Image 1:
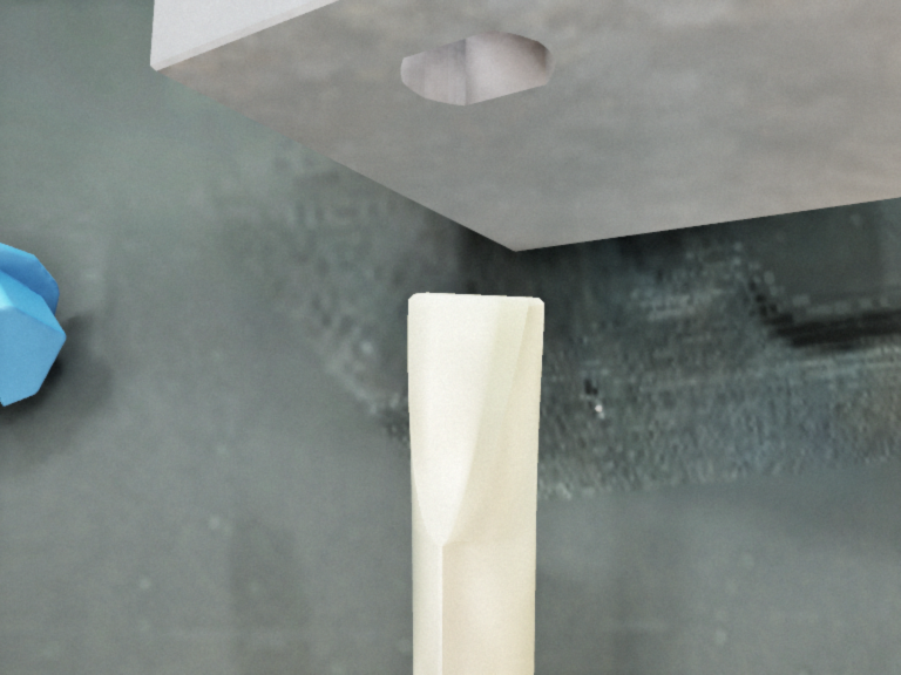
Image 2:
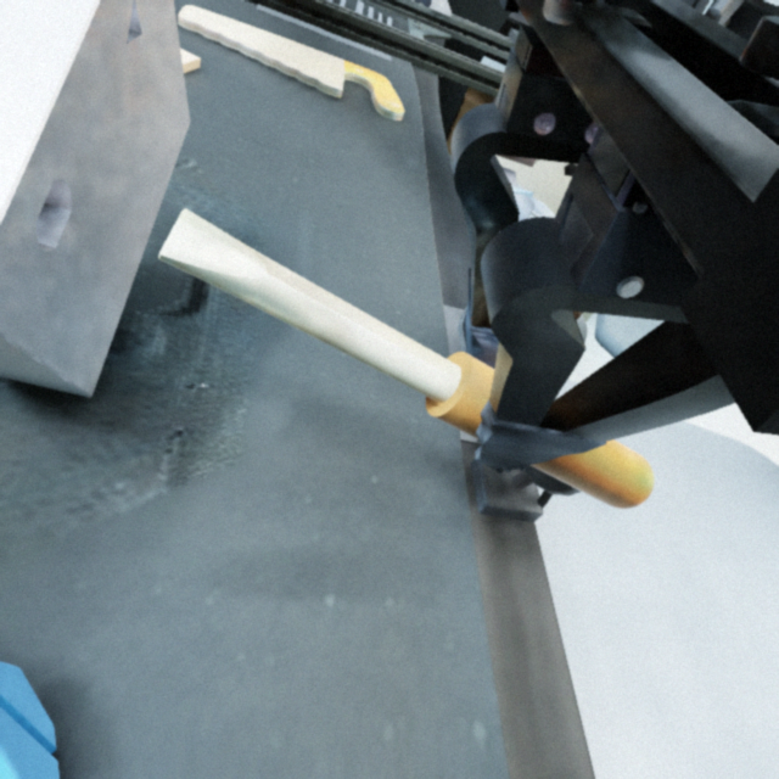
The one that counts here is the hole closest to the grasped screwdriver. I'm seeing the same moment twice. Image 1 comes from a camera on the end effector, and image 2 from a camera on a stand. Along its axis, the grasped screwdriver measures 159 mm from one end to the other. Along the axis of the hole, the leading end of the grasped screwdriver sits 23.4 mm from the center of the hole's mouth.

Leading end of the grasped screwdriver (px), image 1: [474, 295]
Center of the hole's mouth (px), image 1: [477, 71]
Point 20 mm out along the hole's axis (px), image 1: [476, 270]
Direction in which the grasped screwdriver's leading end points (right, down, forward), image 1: [0.00, -0.99, -0.13]
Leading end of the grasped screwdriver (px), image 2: [170, 232]
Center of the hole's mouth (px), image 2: [55, 215]
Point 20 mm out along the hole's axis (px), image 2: [154, 245]
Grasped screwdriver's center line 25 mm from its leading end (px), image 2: [276, 290]
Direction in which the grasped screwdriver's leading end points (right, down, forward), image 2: [-0.82, -0.42, -0.40]
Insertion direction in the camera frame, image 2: [-0.94, -0.25, -0.21]
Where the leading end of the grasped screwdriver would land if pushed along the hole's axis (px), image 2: [52, 196]
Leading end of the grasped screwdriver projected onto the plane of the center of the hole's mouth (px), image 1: [475, 47]

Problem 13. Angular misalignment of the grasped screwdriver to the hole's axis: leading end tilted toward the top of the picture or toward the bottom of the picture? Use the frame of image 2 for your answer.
Up

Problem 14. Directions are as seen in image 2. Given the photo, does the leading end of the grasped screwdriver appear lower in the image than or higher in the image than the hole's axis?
Higher

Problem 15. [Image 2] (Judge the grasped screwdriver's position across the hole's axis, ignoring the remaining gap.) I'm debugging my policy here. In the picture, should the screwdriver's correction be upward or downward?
Downward

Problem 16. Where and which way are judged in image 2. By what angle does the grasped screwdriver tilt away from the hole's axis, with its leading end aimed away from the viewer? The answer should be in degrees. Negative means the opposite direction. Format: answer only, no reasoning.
-10

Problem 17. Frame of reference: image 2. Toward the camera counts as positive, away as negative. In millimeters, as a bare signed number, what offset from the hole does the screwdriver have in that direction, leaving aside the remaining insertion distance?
3

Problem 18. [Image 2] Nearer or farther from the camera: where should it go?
farther

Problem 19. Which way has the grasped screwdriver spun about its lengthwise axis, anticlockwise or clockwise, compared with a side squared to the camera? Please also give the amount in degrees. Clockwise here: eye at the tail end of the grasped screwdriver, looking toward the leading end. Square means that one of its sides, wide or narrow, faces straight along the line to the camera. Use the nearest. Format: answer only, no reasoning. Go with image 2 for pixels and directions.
22° clockwise

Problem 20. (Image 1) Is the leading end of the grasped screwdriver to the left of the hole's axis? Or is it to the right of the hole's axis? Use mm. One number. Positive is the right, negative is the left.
0
